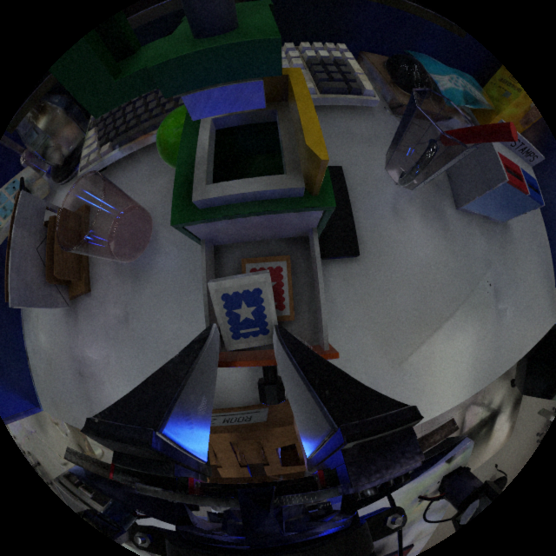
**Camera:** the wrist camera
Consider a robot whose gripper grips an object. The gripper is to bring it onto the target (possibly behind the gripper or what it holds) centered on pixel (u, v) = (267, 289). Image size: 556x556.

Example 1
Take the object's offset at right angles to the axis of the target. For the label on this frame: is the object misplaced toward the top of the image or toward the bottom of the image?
Bottom
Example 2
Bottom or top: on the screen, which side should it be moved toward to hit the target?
top
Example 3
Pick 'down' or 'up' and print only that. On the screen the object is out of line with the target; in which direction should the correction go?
up
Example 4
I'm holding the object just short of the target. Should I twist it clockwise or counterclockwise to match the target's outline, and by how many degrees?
Clockwise, 6 degrees.
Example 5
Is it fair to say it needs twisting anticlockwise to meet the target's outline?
No
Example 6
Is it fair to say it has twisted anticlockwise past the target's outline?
Yes
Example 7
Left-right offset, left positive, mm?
10 mm
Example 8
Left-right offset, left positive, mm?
10 mm
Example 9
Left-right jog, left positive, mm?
-10 mm
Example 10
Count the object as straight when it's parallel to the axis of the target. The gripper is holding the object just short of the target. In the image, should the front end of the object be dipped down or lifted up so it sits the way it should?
down
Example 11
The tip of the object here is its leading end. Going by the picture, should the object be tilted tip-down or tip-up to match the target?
tip-down
